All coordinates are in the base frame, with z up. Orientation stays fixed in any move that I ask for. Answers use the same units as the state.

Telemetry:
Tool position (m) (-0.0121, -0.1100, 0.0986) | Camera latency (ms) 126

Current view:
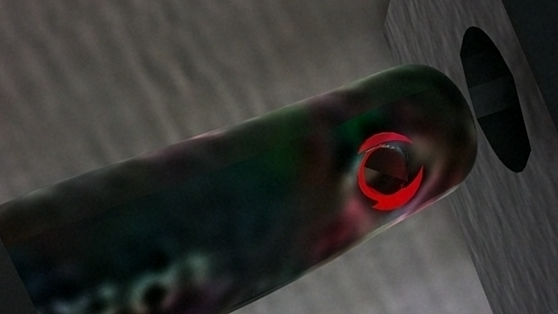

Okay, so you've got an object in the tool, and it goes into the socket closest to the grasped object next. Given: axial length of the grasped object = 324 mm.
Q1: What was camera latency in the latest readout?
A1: 126 ms
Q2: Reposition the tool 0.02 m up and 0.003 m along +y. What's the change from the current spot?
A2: (0.0000, 0.0030, 0.0200)
